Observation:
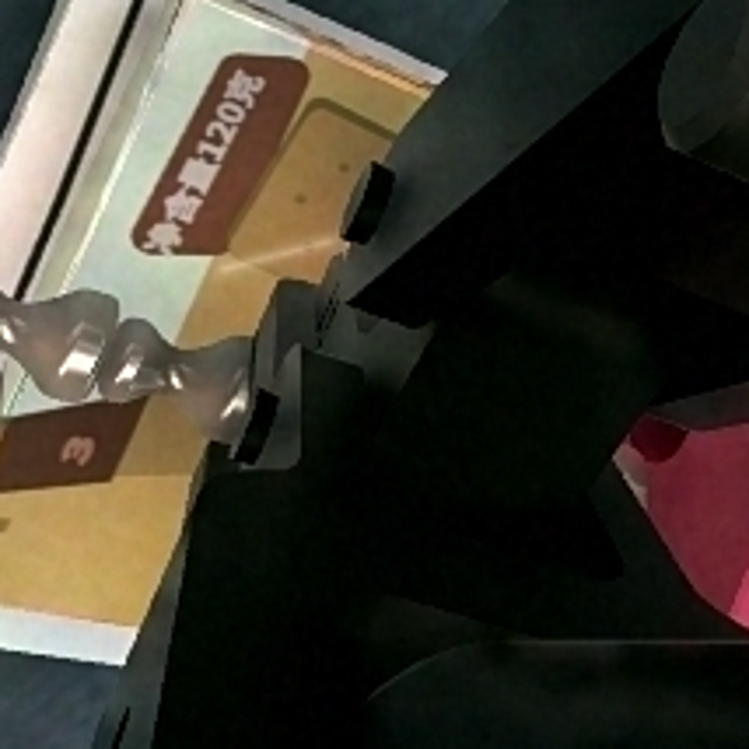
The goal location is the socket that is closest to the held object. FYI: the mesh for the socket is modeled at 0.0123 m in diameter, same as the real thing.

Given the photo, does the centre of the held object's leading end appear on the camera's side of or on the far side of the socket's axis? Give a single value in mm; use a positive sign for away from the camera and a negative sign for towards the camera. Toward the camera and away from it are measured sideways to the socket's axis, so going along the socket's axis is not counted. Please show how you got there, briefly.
Leading end at [626, 493], socket at [659, 414]
Gap along the axis ≈ 3.0 mm
Pushed straight in, it lands at [645, 498]
Its miss has a component of 3.6 px towards the camera
Scale that way ≈ 5.06 px/mm
Offset = 3.6 / 5.06 = 0.7 mm
Answer: -0.7
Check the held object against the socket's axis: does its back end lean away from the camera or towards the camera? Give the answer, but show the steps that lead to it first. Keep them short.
If it were straight, the held object would be seen about 53° from end-on
It's seen about 55° from end-on
Its back end leans 55 - 53 = 2° away from the camera, so its leading end points towards the camera
Answer: Away
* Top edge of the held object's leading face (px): [636, 448]
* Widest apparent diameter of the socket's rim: 100 px
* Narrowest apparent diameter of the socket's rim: 61 px
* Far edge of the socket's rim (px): [630, 408]
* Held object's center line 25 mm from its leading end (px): [448, 444]
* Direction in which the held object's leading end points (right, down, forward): [0.86, 0.35, 0.38]
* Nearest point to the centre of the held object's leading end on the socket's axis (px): [641, 408]
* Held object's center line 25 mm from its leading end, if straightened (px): [450, 449]
